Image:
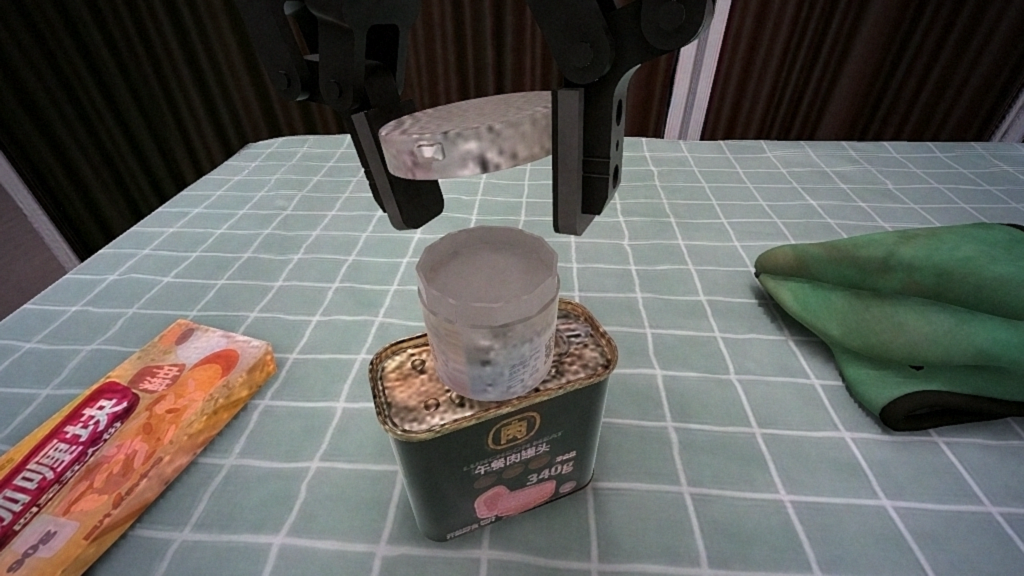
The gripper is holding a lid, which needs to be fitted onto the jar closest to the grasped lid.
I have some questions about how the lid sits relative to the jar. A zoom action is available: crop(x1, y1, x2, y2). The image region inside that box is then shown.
crop(300, 40, 670, 410)
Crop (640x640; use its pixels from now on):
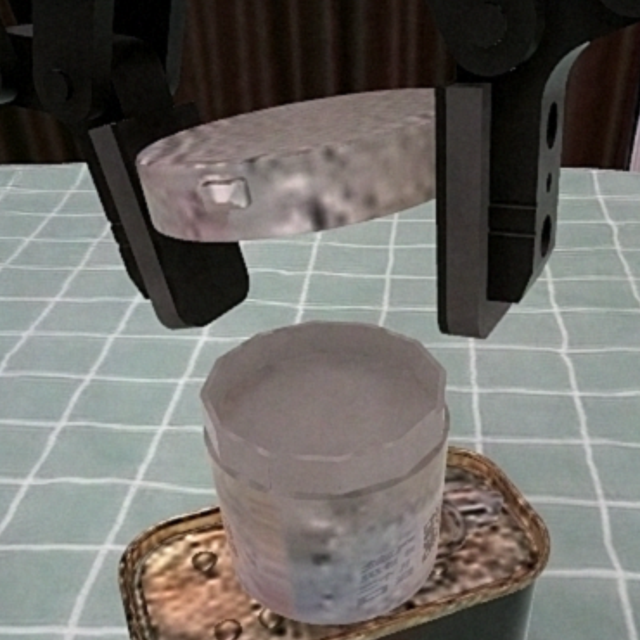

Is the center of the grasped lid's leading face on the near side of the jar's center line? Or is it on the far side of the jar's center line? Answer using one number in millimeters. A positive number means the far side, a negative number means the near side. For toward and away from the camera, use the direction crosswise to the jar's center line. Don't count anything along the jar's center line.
0.6

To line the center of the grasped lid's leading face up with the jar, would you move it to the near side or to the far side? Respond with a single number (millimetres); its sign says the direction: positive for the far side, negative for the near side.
-0.6

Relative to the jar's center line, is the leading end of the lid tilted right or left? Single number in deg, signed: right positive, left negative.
7

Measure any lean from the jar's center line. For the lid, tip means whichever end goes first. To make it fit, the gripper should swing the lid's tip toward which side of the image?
Left

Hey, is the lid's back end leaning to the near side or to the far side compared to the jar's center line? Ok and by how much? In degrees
Far side, 9 degrees
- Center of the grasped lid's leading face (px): x=314, y=189
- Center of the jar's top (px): x=324, y=382
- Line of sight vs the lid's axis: 78 degrees
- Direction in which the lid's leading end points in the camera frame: [0.16, 0.86, 0.48]
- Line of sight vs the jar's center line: 55 degrees
